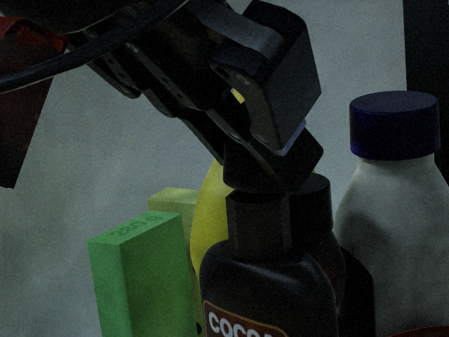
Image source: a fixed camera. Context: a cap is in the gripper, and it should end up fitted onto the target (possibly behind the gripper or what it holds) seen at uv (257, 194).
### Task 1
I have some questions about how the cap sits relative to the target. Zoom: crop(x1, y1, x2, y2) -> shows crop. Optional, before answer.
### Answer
crop(210, 120, 330, 240)
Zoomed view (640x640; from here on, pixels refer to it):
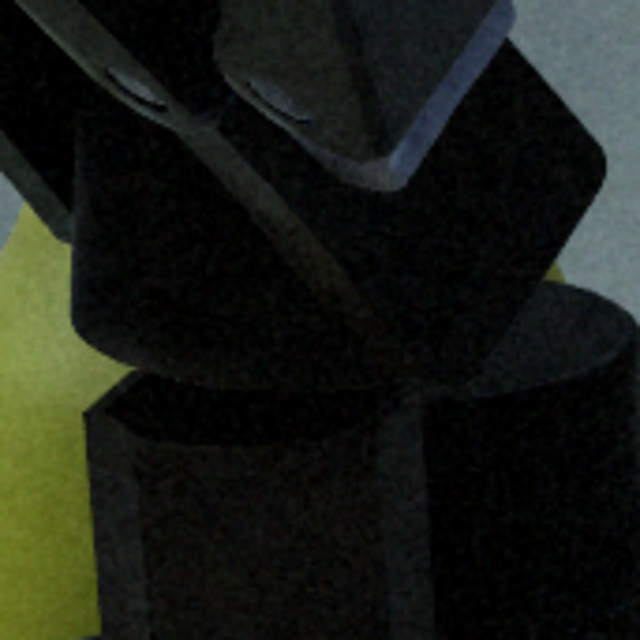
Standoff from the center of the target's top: 0.67 cm
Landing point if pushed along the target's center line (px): (279, 410)

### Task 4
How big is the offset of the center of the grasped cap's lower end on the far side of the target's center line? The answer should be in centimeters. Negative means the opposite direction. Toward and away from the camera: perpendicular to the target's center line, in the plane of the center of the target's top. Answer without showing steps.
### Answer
-0.33

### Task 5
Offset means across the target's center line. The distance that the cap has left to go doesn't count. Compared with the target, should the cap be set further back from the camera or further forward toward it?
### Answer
Further back
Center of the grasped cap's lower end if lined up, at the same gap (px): (245, 314)
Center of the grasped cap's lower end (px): (272, 326)
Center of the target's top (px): (252, 399)

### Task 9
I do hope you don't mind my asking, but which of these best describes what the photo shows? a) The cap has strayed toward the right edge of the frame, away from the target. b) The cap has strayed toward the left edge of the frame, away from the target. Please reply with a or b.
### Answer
a

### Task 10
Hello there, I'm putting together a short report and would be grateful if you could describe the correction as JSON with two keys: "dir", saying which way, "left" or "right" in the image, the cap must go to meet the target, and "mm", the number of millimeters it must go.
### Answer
{"dir": "left", "mm": 2.0}
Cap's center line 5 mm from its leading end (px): (275, 262)
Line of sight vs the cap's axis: 71°

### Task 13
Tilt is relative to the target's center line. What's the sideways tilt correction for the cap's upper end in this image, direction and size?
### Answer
Left, 6°

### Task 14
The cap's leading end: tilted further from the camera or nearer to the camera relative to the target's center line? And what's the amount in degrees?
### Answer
2° further
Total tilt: 7°
